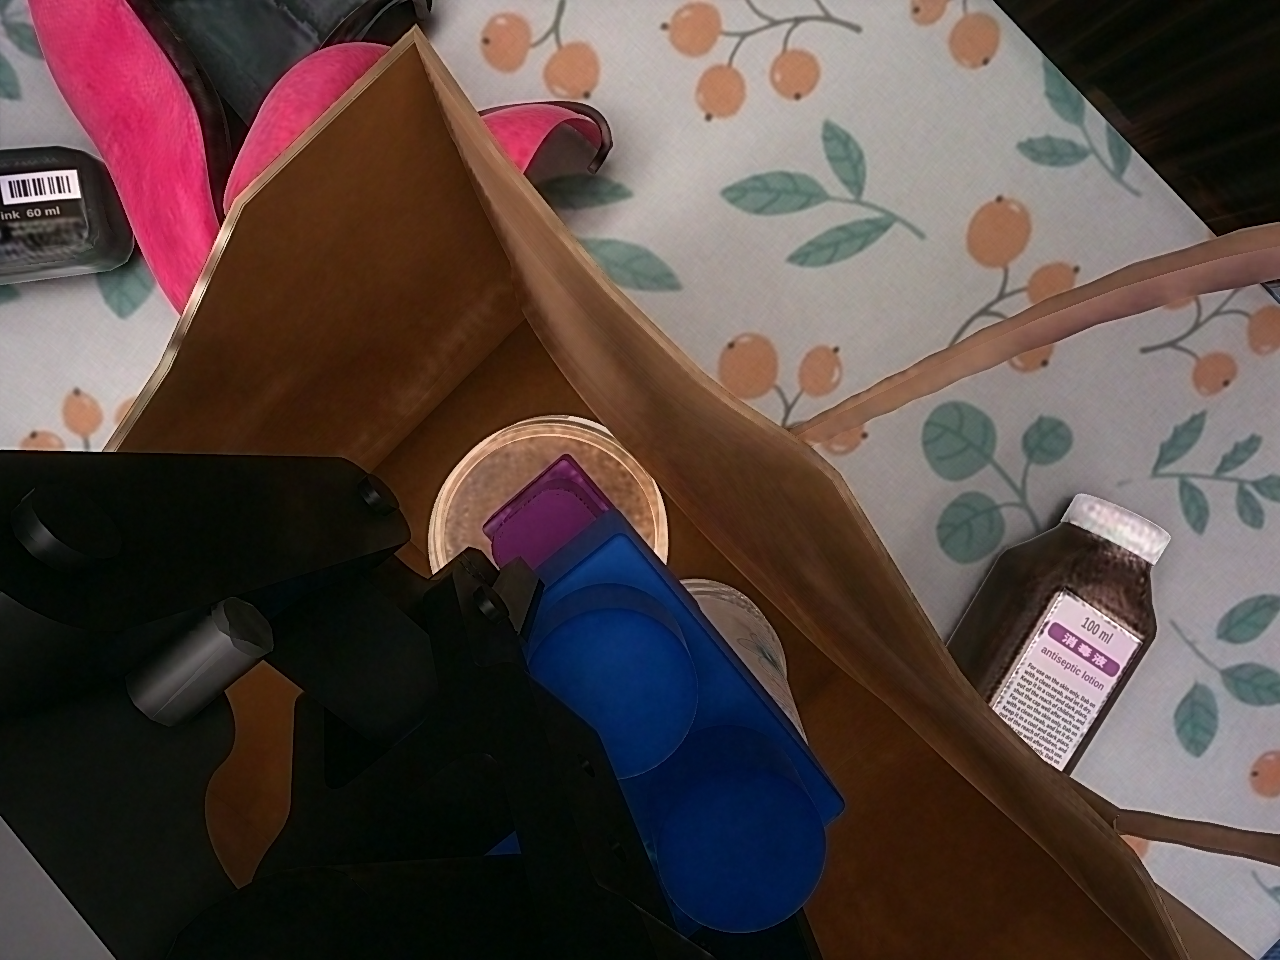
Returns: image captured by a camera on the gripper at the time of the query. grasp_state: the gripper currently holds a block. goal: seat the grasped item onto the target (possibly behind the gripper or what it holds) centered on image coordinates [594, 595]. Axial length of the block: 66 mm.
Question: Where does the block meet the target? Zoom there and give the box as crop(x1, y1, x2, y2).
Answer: crop(210, 190, 980, 960)
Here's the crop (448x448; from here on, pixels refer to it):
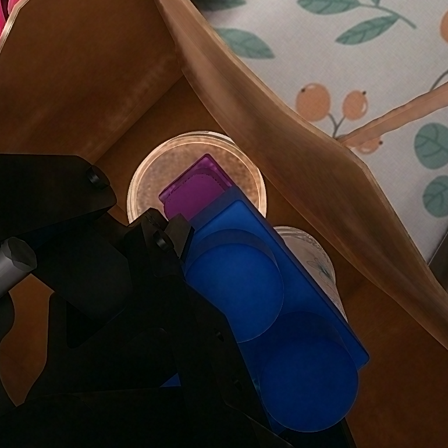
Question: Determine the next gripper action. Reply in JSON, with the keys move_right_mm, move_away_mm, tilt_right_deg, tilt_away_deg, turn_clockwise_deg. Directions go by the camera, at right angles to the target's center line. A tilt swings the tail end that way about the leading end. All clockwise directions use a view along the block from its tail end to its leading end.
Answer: {"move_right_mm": 0.0, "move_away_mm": -15.2, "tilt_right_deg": -1, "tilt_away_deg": 2, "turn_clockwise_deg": -1}
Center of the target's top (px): (223, 236)
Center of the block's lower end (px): (222, 303)
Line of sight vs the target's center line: 14.4 degrees
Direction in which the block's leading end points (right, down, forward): [-0.07, -0.08, 0.99]
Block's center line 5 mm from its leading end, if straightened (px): (222, 309)
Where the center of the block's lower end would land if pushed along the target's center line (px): (223, 269)
